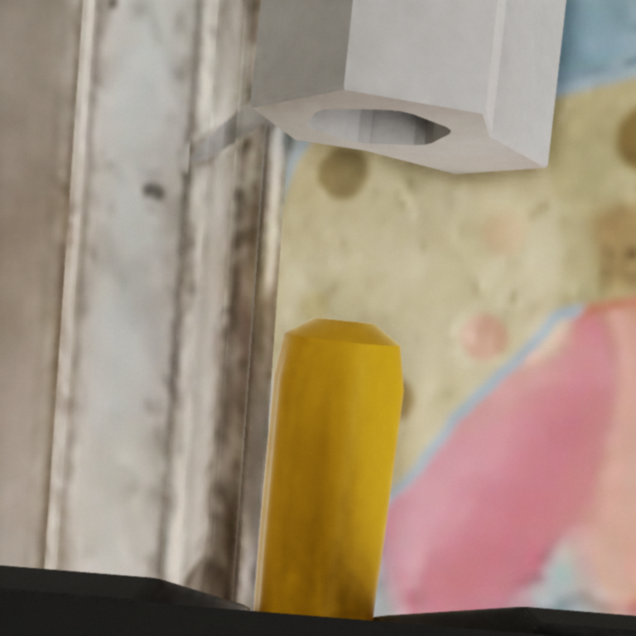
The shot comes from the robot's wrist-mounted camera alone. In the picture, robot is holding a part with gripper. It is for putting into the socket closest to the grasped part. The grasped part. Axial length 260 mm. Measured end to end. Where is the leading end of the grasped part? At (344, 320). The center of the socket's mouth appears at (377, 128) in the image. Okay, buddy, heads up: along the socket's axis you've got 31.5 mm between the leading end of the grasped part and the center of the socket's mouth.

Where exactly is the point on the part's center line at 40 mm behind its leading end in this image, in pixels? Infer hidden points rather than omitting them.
(317, 563)

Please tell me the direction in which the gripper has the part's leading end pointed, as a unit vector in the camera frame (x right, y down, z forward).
[0.11, -0.99, -0.02]

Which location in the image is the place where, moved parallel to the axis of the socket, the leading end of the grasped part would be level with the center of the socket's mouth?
(365, 127)

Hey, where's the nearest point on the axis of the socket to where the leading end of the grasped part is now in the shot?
(356, 322)

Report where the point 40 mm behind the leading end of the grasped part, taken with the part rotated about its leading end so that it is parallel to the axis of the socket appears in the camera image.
(318, 563)

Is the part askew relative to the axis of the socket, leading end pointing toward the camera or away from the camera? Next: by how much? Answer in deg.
0°

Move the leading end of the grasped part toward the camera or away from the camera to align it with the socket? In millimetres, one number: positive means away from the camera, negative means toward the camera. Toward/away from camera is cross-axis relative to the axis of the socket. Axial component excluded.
-0.3

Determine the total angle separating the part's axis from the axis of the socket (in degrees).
0°
